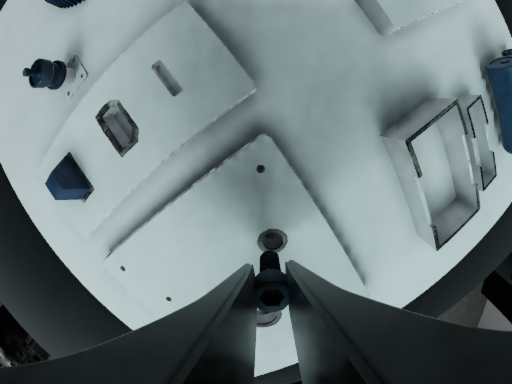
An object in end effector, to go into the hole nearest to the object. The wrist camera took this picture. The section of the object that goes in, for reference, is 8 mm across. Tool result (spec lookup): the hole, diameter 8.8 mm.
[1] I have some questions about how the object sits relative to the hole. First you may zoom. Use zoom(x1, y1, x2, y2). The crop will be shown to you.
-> zoom(210, 230, 330, 350)
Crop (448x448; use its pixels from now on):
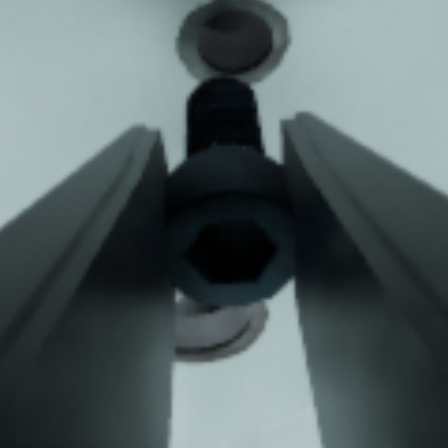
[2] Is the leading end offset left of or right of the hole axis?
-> left
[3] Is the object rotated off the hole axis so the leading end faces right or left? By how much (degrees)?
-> 1 deg right
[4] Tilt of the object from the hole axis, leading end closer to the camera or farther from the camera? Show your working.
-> If it were straight, the object would be seen about 35° from end-on
It's seen about 26° from end-on
Its back end leans 35 - 26 = 9° closer to the camera, so its leading end points farther from the camera
Answer: farther
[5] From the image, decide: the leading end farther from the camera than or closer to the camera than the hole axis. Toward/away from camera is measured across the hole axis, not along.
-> farther
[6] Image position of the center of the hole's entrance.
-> (235, 42)
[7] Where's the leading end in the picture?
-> (221, 106)
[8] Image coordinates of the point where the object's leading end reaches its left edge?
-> (186, 111)
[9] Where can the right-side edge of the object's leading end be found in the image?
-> (257, 101)
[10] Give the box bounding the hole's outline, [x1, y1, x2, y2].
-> [197, 9, 273, 74]
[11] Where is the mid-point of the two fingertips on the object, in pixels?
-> (216, 153)
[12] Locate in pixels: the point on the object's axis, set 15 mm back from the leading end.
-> (226, 173)
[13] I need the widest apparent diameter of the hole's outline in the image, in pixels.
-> 76
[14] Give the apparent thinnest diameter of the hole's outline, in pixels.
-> 64
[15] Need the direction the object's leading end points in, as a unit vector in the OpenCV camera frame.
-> [0.03, -0.16, 0.99]
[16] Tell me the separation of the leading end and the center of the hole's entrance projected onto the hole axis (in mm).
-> 6.1
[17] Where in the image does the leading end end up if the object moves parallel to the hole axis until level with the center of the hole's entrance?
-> (218, 77)
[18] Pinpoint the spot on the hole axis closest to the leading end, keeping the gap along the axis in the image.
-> (239, 70)
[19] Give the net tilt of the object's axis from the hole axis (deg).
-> 9
